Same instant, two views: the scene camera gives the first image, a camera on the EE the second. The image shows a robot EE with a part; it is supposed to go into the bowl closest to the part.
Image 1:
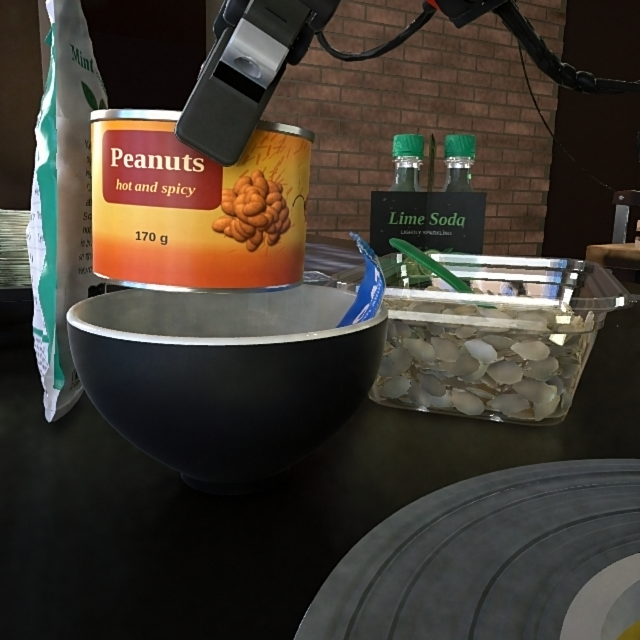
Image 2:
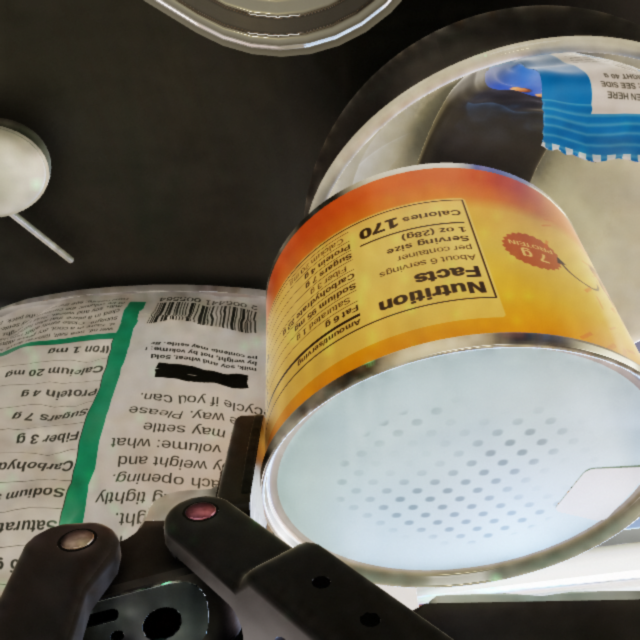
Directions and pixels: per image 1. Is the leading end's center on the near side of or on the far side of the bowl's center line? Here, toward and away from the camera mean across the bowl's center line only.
Far side

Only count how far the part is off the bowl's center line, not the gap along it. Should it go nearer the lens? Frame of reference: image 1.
Yes

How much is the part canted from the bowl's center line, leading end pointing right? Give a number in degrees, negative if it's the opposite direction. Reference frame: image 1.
-3

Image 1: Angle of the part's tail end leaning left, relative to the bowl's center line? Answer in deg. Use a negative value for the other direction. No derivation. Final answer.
-3
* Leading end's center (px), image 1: [201, 276]
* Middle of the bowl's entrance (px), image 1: [233, 303]
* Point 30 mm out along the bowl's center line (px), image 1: [232, 222]
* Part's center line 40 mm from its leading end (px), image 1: [204, 177]
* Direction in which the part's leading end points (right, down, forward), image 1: [-0.07, 0.98, 0.20]
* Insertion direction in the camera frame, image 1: [-0.01, 0.98, 0.20]
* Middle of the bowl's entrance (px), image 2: [521, 253]
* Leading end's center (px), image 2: [422, 300]
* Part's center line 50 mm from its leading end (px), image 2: [458, 453]
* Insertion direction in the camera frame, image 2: [-0.04, -0.72, 0.69]
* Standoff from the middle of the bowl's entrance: 6.7 mm
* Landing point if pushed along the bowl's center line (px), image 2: [419, 282]
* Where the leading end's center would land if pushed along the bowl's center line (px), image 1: [201, 292]

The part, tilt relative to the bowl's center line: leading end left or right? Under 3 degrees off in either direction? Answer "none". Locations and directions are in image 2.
none

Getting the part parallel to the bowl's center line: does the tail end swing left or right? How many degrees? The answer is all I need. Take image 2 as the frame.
Left, 2 degrees
